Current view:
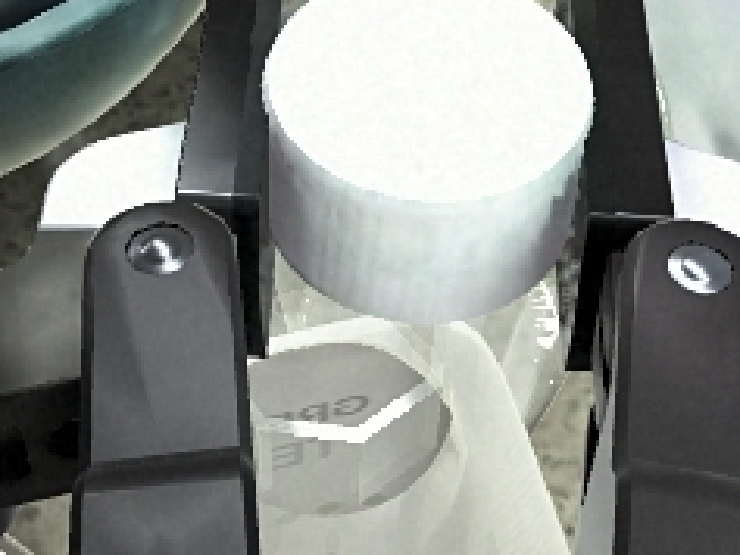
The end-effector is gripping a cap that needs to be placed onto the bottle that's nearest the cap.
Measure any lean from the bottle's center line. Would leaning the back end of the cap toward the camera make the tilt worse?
No

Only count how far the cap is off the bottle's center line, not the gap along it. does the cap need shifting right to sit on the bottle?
no

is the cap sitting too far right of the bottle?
yes

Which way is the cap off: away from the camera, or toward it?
away

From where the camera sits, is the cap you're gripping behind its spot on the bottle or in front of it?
Behind

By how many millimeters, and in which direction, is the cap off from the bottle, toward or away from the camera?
10.7 mm away from the camera
